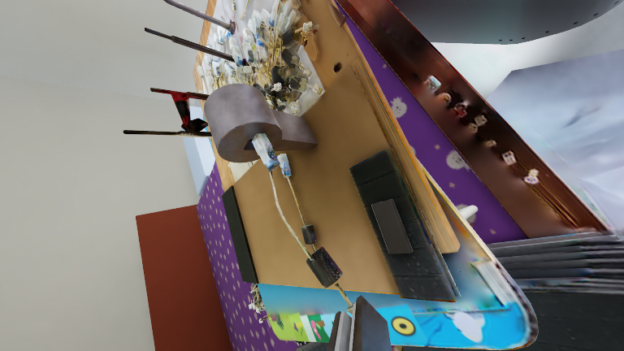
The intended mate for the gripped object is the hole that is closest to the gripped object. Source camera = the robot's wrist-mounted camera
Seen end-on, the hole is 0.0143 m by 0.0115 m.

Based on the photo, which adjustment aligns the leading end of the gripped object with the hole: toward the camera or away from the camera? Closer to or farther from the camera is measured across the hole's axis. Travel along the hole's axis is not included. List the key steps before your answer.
Leading end at [258, 137], hole at [252, 144]
Gap along the axis ≈ 0.6 mm
Pushed straight in, it lands at [257, 137]
Its miss has a component of 5.5 px toward the camera
Scale that way ≈ 0.72 px/mm
Offset = 5.5 / 0.72 = 7.6 mm
Final answer: away
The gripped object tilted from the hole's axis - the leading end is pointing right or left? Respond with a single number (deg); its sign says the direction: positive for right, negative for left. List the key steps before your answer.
Leading end at [258, 137]
50 mm back along its center line: [287, 189]
If it were straight, that would be at [281, 191]
The difference has a component of 6.7 px right
At about 1.39 px/mm, that's 6.7 / 1.39 = 4.8 mm
Its rear end leans asin(4.8 / 50) = 6° that way, so its leading end points left
Final answer: -6
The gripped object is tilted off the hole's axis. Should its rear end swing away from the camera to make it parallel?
no
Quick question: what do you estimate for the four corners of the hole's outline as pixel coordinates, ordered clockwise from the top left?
[249, 139], [262, 139], [255, 150], [242, 150]
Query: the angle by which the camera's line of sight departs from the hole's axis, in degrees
56°
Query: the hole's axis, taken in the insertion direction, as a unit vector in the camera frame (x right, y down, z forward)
[-0.43, -0.85, 0.31]
